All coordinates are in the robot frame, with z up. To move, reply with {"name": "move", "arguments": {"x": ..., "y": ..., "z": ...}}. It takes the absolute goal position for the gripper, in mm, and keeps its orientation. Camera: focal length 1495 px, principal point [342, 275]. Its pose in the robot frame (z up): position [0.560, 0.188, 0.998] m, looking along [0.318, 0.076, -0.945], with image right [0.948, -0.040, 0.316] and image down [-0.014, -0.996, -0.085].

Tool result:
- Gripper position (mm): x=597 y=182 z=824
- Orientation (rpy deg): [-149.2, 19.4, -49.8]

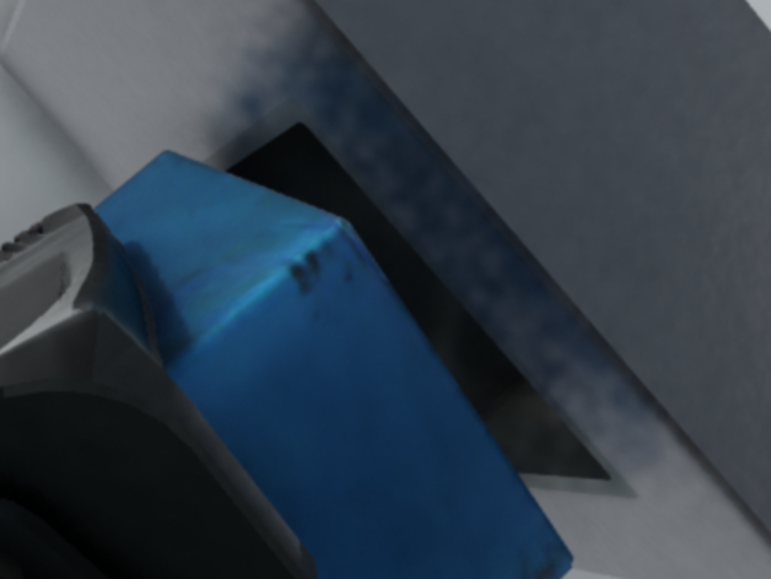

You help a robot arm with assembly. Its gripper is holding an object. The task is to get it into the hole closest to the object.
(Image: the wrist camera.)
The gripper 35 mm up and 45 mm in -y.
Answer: {"name": "move", "arguments": {"x": 597, "y": 137, "z": 859}}
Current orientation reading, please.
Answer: [-149.2, 19.4, -49.8]
